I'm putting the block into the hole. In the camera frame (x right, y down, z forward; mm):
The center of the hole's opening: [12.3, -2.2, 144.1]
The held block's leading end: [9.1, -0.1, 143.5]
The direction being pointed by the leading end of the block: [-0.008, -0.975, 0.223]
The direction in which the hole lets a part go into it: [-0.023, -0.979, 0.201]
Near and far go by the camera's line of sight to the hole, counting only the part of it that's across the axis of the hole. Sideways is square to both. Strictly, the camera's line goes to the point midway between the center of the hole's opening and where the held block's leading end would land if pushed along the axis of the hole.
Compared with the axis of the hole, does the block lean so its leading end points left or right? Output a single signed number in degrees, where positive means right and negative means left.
1

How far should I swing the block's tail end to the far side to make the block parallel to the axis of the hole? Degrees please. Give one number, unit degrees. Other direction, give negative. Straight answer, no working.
1

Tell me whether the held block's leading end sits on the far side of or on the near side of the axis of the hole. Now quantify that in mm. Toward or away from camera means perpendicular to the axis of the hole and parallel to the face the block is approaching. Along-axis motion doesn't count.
0.5 mm to the near side

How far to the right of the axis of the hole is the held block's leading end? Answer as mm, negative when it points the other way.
-3.2
